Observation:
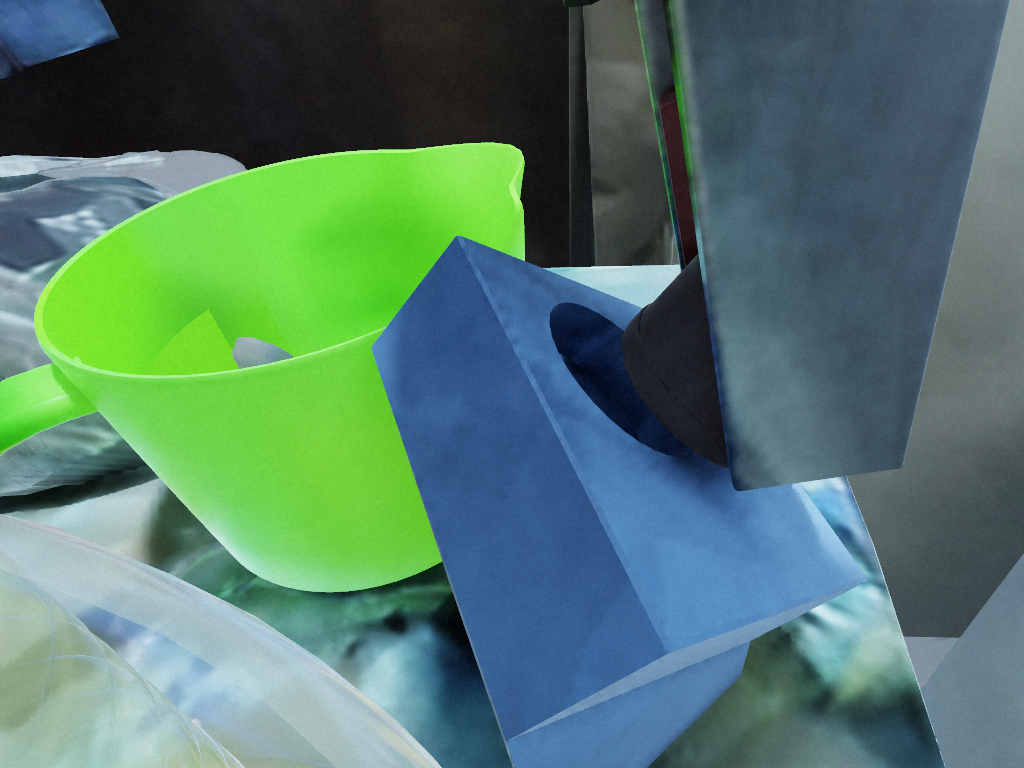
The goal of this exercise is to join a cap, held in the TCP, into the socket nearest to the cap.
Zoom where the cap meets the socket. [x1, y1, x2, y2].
[450, 80, 900, 530]
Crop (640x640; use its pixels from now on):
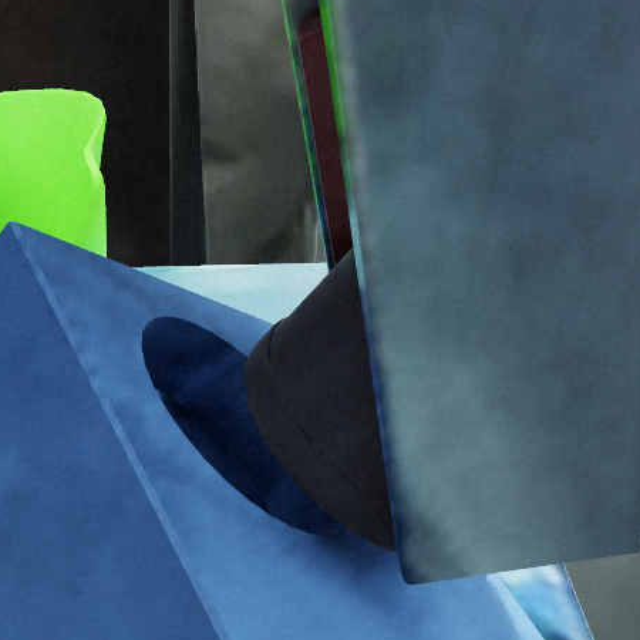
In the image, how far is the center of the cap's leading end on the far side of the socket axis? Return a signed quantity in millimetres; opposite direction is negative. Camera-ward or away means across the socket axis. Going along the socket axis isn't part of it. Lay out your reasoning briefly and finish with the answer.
Leading end at (352, 439), socket at (248, 419)
Gap along the axis ≈ 6.3 mm
Pushed straight in, it lands at (314, 470)
Its miss has a component of 15.3 px to the far side
Scale that way ≈ 2.86 px/mm
Offset = 15.3 / 2.86 = 5.3 mm
So: 5.3
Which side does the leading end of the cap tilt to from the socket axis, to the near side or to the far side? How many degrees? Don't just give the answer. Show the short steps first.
Leading end at (352, 439)
10 mm back along its center line: (411, 388)
If it were straight, that would be at (417, 387)
The difference has a component of 3.4 px to the near side
At about 1.92 px/mm, that's 3.4 / 1.92 = 1.8 mm
Its back end leans asin(1.8 / 10) = 10° that way, so its leading end points to the far side
So: 10° to the far side
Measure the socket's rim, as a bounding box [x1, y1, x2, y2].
[141, 317, 347, 534]
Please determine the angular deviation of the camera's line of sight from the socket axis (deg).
69
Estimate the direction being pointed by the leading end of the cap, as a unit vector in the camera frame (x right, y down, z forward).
[-0.49, 0.60, 0.63]
